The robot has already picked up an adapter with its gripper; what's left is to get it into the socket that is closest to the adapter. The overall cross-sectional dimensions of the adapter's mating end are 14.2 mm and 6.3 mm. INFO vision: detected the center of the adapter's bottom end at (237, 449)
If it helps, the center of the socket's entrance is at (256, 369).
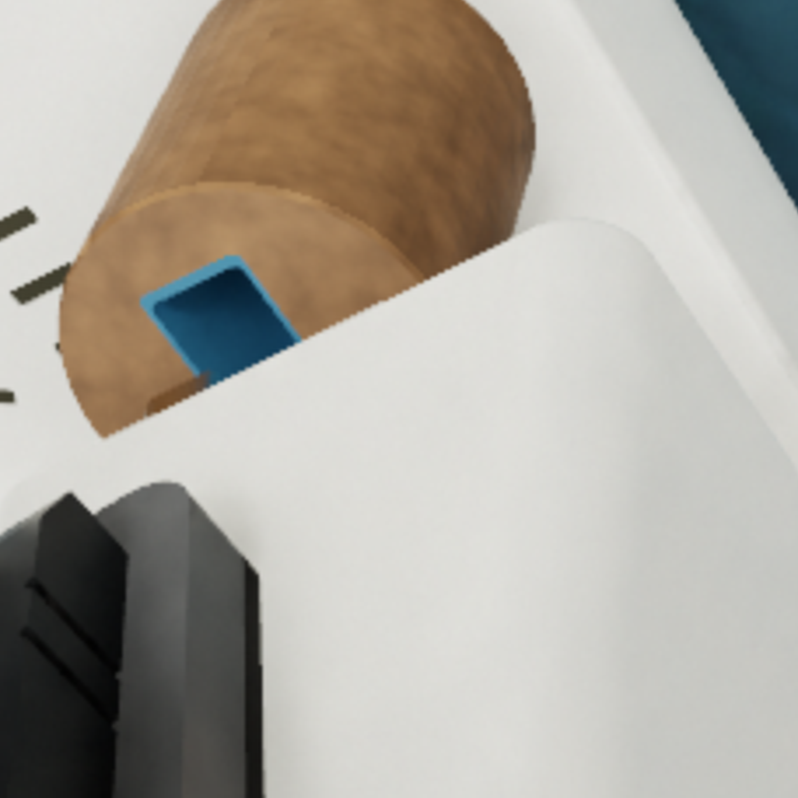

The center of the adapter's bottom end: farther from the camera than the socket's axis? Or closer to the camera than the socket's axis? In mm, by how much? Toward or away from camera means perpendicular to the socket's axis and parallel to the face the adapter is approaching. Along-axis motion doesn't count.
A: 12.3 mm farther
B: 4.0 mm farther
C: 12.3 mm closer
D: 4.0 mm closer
B
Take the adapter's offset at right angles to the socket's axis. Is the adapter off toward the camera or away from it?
away
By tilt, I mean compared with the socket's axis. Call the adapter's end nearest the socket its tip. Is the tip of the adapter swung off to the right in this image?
No.
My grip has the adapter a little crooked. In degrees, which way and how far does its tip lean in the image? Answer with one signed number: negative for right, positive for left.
4°
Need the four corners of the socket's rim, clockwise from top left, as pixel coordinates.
(148, 306), (239, 263), (361, 430), (272, 467)
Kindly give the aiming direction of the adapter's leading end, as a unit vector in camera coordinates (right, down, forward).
[0.14, -0.68, 0.72]
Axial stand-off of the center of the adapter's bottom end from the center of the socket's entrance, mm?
4.6 mm
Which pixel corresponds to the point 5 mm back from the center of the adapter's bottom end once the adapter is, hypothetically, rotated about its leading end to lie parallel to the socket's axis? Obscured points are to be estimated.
(220, 490)
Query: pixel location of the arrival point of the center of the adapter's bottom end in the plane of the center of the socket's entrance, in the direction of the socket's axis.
(251, 412)
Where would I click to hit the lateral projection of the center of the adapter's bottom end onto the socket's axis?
(241, 405)
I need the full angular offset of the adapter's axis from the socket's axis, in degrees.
5°
